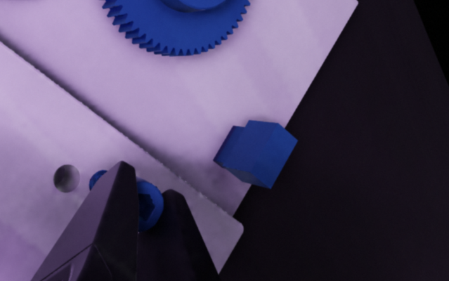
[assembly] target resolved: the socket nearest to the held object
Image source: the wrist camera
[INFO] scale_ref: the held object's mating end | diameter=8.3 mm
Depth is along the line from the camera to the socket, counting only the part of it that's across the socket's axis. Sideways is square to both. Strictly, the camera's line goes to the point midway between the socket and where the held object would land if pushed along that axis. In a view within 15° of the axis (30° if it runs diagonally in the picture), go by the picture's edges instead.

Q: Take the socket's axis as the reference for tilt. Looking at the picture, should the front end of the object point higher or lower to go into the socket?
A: lower

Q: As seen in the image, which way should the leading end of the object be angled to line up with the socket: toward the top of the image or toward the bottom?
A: bottom

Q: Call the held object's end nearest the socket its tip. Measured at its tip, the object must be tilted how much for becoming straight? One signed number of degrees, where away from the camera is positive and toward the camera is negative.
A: -4°

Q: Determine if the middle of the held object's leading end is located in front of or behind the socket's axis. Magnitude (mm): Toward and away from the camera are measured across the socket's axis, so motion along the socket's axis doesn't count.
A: 1 mm behind

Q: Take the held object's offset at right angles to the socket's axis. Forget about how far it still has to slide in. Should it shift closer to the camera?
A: Yes
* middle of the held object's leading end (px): [102, 183]
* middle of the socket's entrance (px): [67, 178]
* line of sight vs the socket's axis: 23°
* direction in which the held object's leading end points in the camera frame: [-0.38, -0.20, 0.90]
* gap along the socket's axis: 22 mm
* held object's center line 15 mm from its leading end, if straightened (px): [125, 193]
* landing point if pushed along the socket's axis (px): [73, 172]
